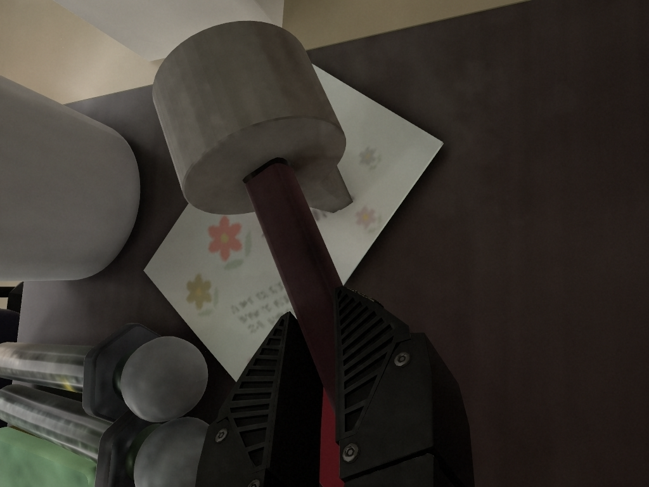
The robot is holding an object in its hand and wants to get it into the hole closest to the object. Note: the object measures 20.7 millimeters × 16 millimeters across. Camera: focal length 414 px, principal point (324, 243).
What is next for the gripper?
Turn the object 5° clockwise, as seen from its back end. Then slide it straight in.
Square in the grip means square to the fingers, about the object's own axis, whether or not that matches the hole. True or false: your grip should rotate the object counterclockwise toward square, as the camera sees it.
False
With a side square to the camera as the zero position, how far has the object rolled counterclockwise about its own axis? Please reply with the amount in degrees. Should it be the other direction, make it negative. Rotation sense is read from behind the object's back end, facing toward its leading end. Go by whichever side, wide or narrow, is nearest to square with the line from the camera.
+29
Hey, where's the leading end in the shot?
(269, 177)
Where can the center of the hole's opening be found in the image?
(268, 173)
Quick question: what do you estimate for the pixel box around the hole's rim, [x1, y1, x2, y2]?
[242, 157, 293, 187]
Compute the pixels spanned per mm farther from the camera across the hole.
1.0
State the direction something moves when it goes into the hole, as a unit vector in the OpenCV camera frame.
[-0.37, -0.89, 0.28]
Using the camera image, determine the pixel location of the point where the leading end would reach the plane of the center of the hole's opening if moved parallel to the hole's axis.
(267, 173)
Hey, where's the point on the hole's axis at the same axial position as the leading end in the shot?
(270, 177)
